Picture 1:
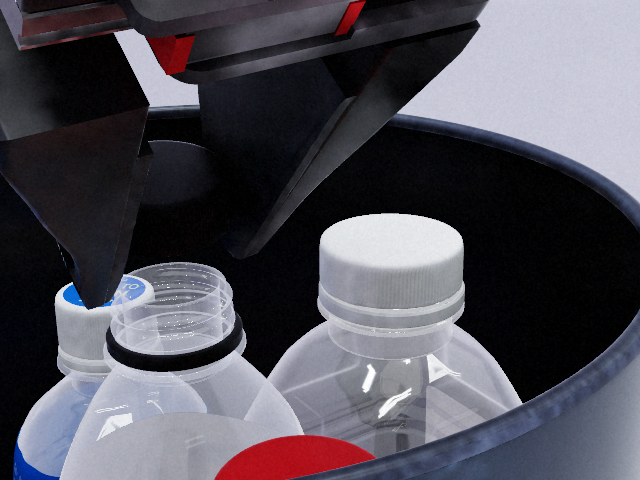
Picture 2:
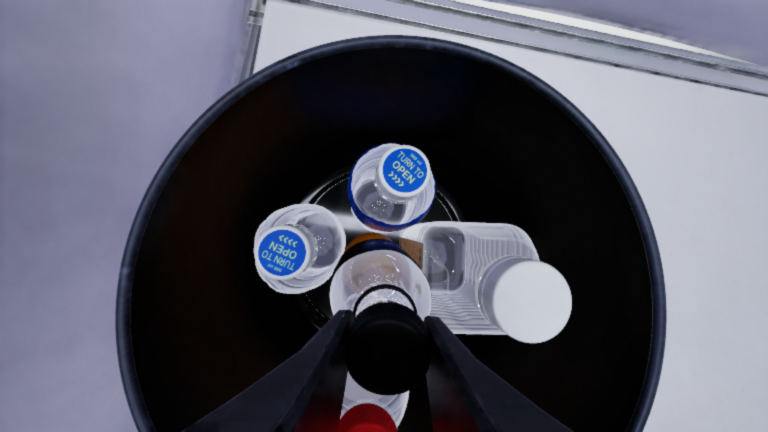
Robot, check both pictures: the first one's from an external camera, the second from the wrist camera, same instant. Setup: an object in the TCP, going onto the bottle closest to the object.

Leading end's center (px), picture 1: (162, 217)
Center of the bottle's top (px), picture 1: (170, 283)
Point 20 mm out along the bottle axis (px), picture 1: (162, 198)
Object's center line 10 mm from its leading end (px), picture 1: (159, 177)
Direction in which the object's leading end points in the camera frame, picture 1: [-0.05, 0.83, 0.56]
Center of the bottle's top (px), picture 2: (386, 325)
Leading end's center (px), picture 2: (387, 339)
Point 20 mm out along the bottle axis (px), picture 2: (390, 343)
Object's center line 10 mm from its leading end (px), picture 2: (387, 355)
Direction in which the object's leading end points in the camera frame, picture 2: [0.02, -0.17, 0.99]
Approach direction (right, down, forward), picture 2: [-0.06, 0.05, 1.00]
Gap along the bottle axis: 15.7 mm
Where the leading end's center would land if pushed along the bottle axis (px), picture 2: (385, 325)
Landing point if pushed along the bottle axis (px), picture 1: (167, 283)
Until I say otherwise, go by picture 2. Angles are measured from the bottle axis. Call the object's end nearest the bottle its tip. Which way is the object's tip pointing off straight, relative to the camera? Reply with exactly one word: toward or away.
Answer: toward
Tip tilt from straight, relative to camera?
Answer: 11° toward the camera.
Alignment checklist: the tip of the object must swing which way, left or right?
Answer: left
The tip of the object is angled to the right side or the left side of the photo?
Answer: It is angled to the right side.
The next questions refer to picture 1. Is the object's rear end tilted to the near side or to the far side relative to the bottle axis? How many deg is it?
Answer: 13° to the near side
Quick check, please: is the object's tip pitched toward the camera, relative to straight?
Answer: No
